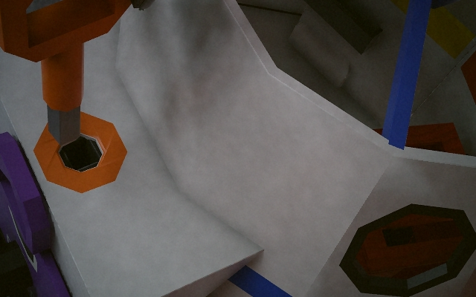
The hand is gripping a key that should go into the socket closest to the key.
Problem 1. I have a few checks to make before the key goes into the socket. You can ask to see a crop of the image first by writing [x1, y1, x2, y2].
[0, 80, 140, 220]
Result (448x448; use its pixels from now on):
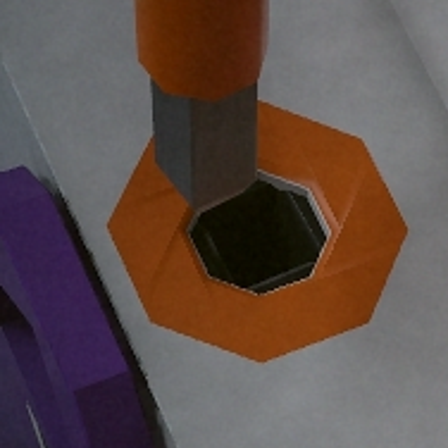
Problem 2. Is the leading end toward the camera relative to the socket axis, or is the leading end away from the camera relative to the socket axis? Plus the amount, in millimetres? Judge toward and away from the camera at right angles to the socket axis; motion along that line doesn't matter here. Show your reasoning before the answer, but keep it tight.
Leading end at [206, 186], socket at [259, 227]
Gap along the axis ≈ 18.2 mm
Pushed straight in, it lands at [201, 260]
Its miss has a component of 37.5 px toward the camera
Scale that way ≈ 7.68 px/mm
Offset = 37.5 / 7.68 = 4.9 mm
Answer: 4.9 mm toward
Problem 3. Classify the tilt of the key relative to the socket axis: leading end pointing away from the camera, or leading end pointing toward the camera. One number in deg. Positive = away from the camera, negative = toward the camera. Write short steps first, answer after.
If it were straight, the key would be seen about 28° from end-on
It's seen about 37° from end-on
Its rear end leans 37 - 28 = 9° away from the camera, so its leading end points toward the camera
Answer: -9
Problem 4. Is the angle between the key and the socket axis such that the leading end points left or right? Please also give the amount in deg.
3° right
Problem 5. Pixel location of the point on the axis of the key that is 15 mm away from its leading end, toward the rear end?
[204, 98]
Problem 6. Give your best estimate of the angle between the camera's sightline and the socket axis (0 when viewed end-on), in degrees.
27
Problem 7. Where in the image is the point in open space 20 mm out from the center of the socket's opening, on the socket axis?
[269, 145]
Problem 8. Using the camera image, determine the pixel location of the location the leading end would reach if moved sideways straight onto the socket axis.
[268, 153]
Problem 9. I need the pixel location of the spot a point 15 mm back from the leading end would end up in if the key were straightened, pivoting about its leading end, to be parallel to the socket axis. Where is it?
[211, 118]
